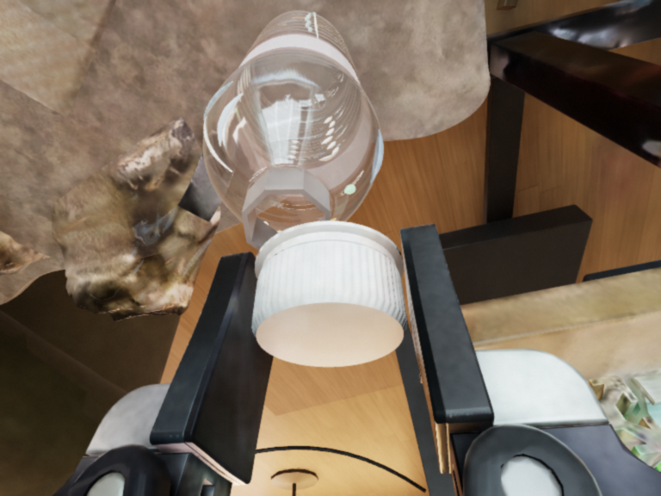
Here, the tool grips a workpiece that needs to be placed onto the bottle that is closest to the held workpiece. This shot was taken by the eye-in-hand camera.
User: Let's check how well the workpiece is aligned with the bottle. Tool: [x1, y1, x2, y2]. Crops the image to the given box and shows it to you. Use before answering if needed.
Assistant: [190, 100, 500, 410]
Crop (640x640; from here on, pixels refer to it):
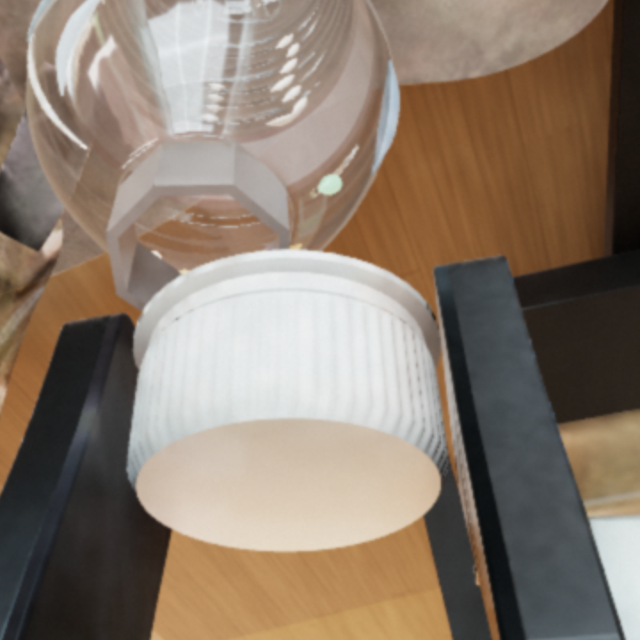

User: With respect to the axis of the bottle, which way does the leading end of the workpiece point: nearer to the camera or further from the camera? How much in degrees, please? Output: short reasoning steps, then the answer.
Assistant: Leading end at (287, 351)
10 mm back along its center line: (288, 438)
If it were straight, that would be at (291, 425)
The difference has a component of 15.9 px further from the camera
At about 7.37 px/mm, that's 15.9 / 7.37 = 2.2 mm
Its tail end leans asin(2.2 / 10) = 13° that way, so its leading end points nearer to the camera
So: nearer, 13°

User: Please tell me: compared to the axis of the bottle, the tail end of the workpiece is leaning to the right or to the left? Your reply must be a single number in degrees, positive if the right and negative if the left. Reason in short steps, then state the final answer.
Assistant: Leading end at (287, 351)
10 mm back along its center line: (288, 438)
If it were straight, that would be at (291, 425)
The difference has a component of 1.9 px to the left
At about 10.84 px/mm, that's 1.9 / 10.84 = 0.2 mm
Its tail end leans asin(0.2 / 10) = 1° that way, so its leading end points to the right
So: -1

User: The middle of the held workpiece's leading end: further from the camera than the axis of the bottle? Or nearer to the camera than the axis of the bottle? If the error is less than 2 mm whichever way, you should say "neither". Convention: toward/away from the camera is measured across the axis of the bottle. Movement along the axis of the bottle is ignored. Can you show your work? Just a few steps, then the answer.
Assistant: Leading end at (287, 351), bottle at (200, 263)
Gap along the axis ≈ 22.1 mm
Pushed straight on, it lands at (280, 232)
Its miss has a component of 33.2 px nearer to the camera
Scale that way ≈ 6.56 px/mm
Offset = 33.2 / 6.56 = 5.1 mm
So: nearer

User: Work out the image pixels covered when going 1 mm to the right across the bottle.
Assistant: 7.8

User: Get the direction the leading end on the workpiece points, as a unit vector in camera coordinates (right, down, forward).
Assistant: [-0.01, -0.78, 0.63]

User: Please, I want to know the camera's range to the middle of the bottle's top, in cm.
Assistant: 9.6 cm
